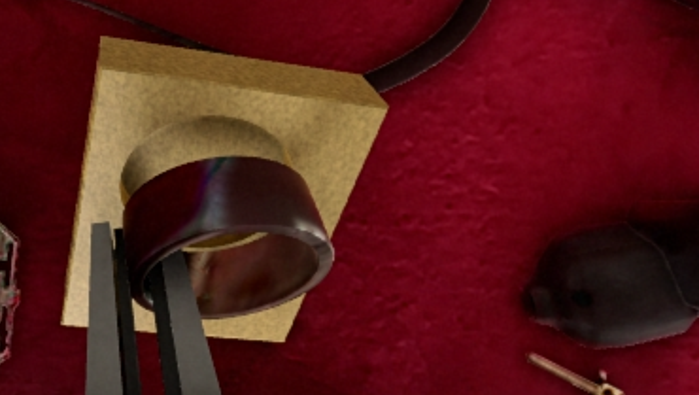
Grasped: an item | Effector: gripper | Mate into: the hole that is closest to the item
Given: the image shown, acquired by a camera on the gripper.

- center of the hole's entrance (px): x=207, y=186
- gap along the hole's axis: 17 mm

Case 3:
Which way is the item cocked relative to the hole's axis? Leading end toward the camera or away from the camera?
toward

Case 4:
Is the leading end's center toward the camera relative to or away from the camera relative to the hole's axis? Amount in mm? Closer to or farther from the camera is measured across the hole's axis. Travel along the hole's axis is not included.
5 mm toward

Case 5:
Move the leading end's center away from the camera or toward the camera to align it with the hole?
away
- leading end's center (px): x=216, y=212
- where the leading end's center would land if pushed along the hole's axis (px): x=206, y=172
